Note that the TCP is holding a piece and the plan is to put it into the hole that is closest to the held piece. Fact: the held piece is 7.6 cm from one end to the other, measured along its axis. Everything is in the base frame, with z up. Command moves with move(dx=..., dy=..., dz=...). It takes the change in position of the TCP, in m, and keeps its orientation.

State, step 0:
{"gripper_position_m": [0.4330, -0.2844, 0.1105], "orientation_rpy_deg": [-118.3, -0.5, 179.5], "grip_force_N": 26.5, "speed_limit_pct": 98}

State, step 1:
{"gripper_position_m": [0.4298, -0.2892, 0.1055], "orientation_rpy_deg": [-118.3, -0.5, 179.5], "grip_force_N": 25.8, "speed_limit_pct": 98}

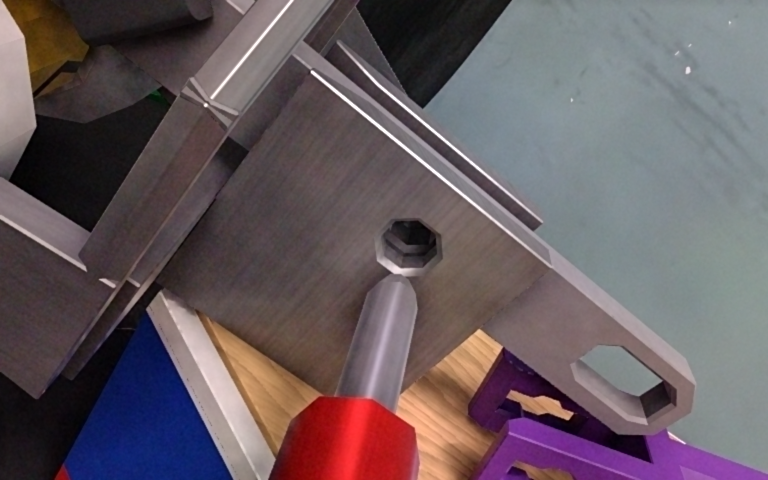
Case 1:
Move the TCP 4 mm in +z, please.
move(dx=0.0000, dy=0.0000, dz=0.0040)
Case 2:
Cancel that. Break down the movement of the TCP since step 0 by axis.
[-0.0032, -0.0048, -0.0050]
